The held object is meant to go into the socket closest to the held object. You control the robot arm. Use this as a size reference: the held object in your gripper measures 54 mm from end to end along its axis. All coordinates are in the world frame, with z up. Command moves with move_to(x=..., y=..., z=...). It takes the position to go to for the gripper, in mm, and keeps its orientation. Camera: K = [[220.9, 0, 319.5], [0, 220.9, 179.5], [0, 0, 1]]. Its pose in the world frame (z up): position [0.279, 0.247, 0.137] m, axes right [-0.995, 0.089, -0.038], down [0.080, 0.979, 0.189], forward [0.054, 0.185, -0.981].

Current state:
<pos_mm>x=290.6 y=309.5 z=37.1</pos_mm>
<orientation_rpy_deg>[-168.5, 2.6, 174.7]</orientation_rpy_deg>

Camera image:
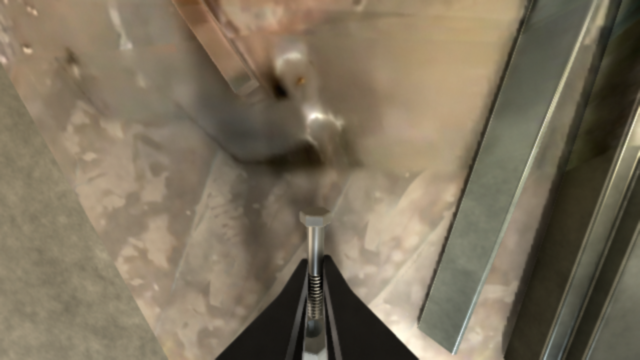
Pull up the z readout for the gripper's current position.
37.1 mm
